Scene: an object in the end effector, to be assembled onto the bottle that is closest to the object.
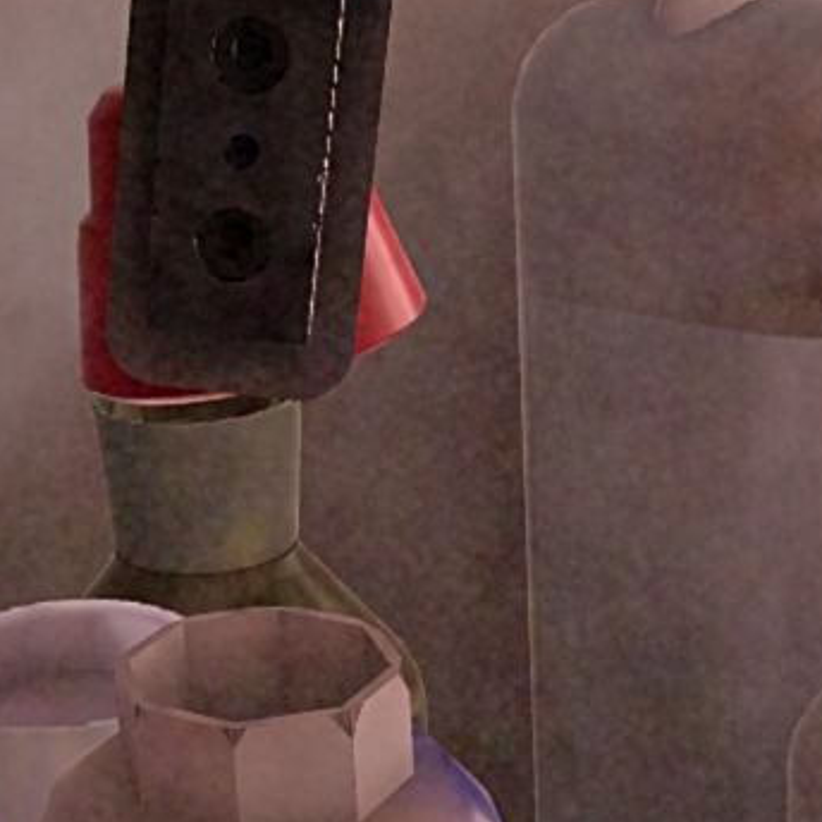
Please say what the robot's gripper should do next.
Tilt the object's back end 10 deg to the right, pivoting on its leading end. Shift the object 1.7 mm to the left and 13.4 mm toward the viewer. Then push it straight on.
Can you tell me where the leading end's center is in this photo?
(253, 345)
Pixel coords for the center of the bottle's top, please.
(257, 662)
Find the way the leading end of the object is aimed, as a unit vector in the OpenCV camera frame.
[0.25, 0.94, 0.22]
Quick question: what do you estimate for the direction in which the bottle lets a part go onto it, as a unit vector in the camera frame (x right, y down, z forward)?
[0.09, 0.96, 0.26]
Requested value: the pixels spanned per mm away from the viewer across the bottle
4.4
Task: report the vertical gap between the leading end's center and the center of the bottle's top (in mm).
28.1
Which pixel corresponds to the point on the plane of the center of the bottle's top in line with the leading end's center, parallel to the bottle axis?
(271, 606)
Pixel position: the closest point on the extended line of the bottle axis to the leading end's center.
(238, 386)
